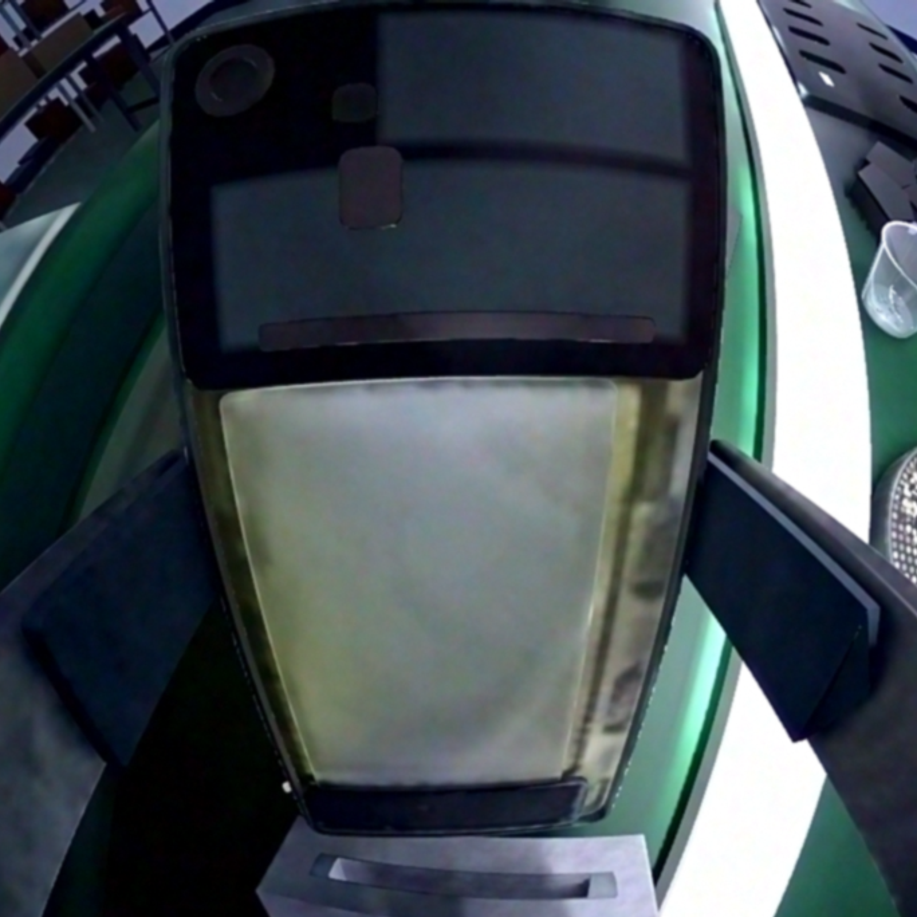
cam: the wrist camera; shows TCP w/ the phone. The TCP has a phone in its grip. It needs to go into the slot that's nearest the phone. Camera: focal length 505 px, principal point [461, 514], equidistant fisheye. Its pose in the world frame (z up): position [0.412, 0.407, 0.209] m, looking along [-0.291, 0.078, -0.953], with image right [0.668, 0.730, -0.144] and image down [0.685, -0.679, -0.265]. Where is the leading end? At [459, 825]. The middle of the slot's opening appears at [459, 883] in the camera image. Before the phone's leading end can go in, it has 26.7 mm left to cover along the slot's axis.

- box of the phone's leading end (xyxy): [316, 800, 602, 836]
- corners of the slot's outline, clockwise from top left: [336, 857], [593, 874], [595, 897], [327, 877]
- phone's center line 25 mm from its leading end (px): [458, 772]
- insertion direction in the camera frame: [0.05, 0.97, 0.22]
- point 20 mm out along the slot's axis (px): [454, 842]
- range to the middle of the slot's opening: 15.9 cm
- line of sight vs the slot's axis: 35.7°
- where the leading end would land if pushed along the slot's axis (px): [465, 882]
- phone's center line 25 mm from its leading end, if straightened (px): [453, 755]
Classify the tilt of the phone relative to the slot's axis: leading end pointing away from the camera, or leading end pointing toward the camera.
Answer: away
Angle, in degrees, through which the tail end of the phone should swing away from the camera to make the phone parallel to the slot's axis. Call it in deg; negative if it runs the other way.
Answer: +13.0
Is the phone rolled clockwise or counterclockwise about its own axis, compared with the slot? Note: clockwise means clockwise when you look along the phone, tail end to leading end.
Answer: counterclockwise
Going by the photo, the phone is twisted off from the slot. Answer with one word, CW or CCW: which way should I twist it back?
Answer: CW
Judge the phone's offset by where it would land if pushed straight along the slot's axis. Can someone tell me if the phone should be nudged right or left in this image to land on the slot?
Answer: It should be nudged left.
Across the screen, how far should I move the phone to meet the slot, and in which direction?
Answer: 1.7 mm to the left
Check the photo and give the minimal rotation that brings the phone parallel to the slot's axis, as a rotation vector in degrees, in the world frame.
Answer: [-7, -10, 4]
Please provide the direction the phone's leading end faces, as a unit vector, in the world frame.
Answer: [0.50, -0.57, -0.65]
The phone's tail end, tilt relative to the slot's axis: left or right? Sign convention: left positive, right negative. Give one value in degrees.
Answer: -1.4
